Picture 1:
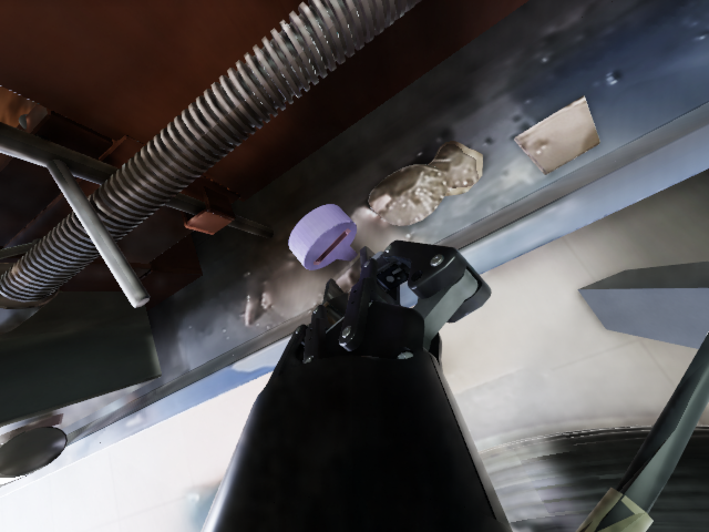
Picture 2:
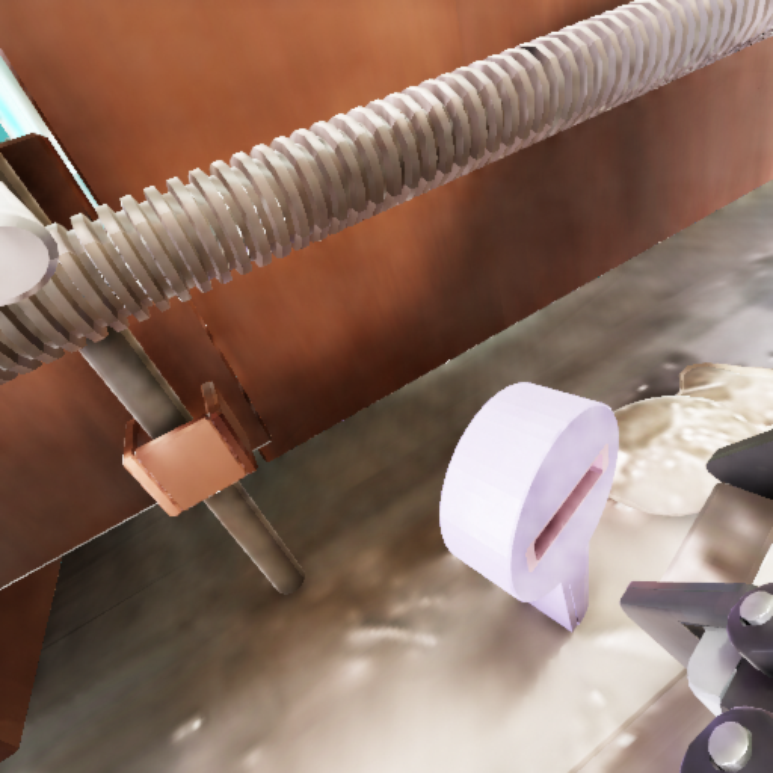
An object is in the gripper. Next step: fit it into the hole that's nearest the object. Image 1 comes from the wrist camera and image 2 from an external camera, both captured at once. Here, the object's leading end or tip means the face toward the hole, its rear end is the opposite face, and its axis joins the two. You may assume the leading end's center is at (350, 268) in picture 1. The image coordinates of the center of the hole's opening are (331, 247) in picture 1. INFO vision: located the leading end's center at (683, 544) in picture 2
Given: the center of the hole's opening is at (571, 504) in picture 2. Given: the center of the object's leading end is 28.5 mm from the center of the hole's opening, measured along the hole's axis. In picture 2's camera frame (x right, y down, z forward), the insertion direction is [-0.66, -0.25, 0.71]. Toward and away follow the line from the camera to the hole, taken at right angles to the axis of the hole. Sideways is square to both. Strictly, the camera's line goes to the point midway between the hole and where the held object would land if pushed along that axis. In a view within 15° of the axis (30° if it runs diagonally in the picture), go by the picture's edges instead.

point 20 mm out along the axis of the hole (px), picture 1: (345, 262)
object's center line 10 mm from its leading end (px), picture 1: (357, 276)
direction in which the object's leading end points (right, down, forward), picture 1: [-0.61, -0.74, 0.27]
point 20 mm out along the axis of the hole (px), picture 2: (644, 538)
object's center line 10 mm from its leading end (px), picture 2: (733, 568)
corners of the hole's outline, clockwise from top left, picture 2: (602, 450), (603, 472), (536, 563), (533, 543)
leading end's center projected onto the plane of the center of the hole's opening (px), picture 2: (572, 494)
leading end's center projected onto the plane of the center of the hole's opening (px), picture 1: (331, 245)
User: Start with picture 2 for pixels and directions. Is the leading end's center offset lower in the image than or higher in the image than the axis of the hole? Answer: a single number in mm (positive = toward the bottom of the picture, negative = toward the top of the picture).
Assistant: -3
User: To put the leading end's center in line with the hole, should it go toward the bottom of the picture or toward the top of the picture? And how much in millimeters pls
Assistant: 3 mm down
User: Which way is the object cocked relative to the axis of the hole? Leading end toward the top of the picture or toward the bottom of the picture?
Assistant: up
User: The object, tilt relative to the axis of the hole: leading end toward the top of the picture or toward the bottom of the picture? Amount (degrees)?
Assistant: 2 deg up
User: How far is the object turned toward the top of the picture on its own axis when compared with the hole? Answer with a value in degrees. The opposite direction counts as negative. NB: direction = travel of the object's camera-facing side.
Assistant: -9
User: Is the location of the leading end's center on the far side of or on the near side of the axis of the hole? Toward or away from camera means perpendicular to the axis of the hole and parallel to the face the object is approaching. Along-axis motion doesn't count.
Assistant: near side
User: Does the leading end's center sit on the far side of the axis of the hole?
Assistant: no
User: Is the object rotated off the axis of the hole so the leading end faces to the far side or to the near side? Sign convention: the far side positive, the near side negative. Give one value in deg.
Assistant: +1
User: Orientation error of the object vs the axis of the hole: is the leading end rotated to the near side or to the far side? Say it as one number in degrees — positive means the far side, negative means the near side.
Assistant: +1
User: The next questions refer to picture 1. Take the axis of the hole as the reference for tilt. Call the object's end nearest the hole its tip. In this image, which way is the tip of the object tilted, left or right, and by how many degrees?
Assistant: Right, 2 degrees
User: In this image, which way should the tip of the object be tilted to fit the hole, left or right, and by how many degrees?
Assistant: Left, 2 degrees
